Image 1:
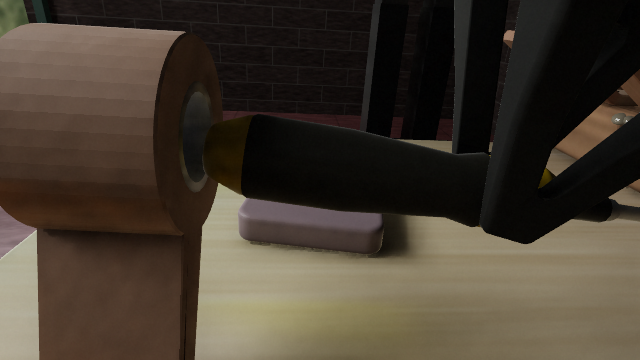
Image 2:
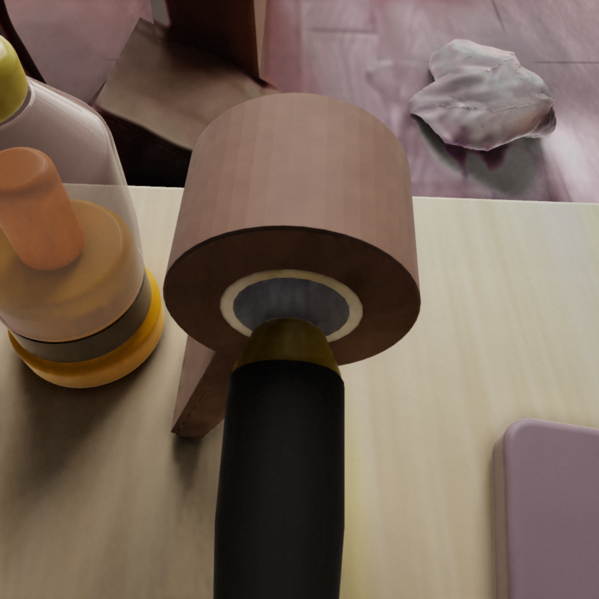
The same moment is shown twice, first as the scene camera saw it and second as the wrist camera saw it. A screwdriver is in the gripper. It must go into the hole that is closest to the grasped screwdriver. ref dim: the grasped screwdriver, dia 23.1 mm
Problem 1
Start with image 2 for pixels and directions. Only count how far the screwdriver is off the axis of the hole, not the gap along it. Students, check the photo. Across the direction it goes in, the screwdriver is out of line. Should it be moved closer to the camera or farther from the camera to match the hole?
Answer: Closer

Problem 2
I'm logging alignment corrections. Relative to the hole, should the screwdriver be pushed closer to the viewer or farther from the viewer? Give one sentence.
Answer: It should be pushed closer to the viewer.

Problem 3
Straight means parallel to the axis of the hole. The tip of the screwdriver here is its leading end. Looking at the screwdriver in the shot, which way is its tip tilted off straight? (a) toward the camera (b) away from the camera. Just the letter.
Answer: a
